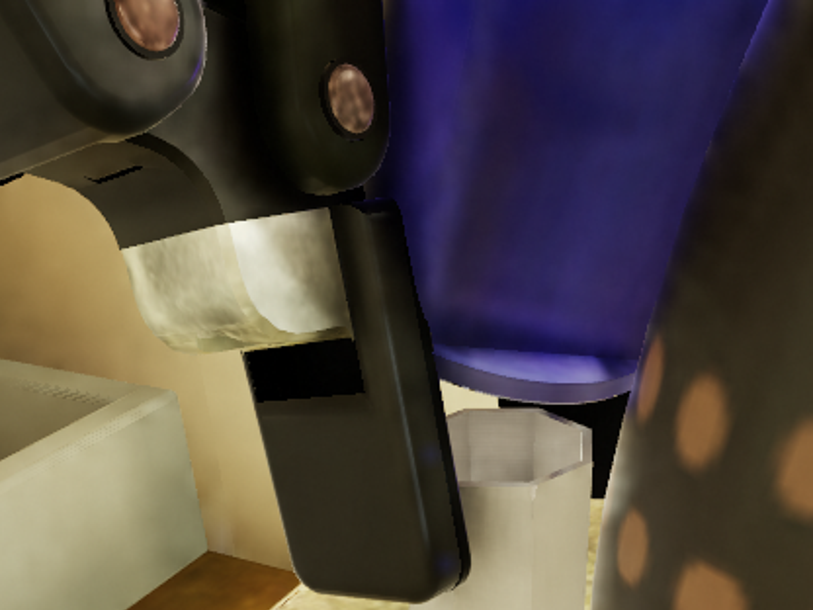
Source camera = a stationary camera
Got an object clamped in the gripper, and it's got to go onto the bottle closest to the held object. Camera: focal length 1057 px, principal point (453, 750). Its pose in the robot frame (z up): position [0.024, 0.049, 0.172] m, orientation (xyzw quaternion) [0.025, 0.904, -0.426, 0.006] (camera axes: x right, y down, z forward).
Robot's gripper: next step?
Tilt the object's top 14° left and 7° away from the camera, pivoting on its leading end. Then push it straight on.
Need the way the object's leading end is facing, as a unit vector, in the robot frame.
[0.23, -0.13, -0.96]
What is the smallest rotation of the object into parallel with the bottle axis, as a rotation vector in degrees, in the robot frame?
[8, 13, 0]
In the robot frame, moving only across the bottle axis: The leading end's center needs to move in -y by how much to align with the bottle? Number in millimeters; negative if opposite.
0
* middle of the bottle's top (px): (497, 444)
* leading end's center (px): (498, 319)
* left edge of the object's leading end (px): (337, 284)
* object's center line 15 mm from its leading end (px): (534, 173)
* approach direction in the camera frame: [0.03, 0.77, 0.64]
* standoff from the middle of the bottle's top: 14 mm
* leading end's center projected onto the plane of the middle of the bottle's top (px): (499, 445)
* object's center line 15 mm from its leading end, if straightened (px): (498, 164)
